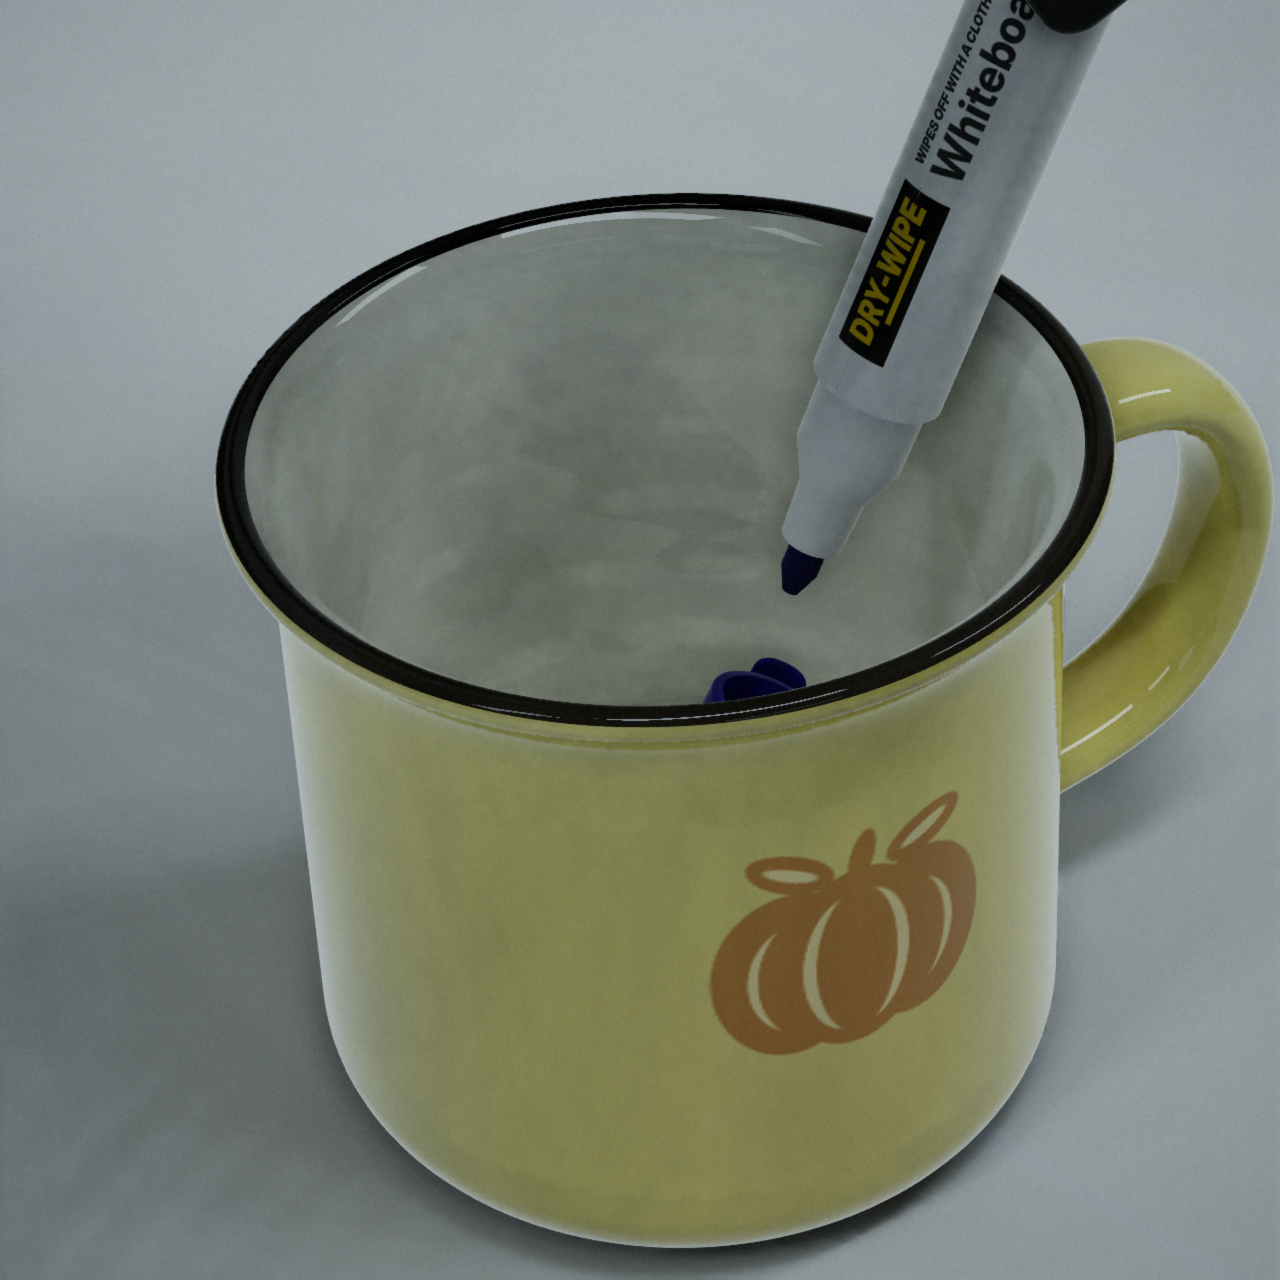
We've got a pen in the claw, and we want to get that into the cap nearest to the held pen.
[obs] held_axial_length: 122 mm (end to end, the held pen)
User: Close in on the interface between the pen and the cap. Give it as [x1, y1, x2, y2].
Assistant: [470, 370, 980, 880]
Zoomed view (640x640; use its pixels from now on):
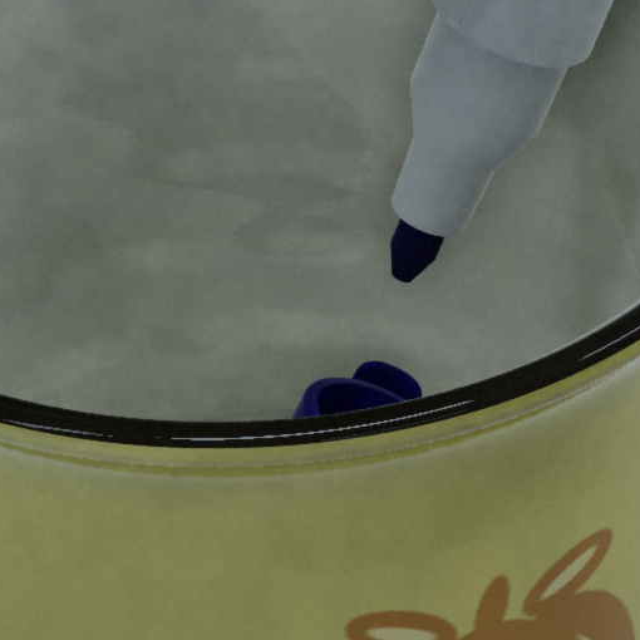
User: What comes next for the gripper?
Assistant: Swing the pen's rear end 5.1 deg to the right and 4.2 deg further from the camera, pivoting on its leading end. Move the pen 0.51 cm to the right. Then guide it straight in.
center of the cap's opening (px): (381, 427)
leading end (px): (400, 280)
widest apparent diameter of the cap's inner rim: 142 px
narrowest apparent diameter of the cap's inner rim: 63 px
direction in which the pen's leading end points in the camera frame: [-0.32, 0.80, 0.50]
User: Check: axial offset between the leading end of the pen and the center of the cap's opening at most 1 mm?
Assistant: no
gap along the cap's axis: 1.31 cm
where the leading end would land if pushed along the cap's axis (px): (337, 393)
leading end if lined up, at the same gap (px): (444, 314)
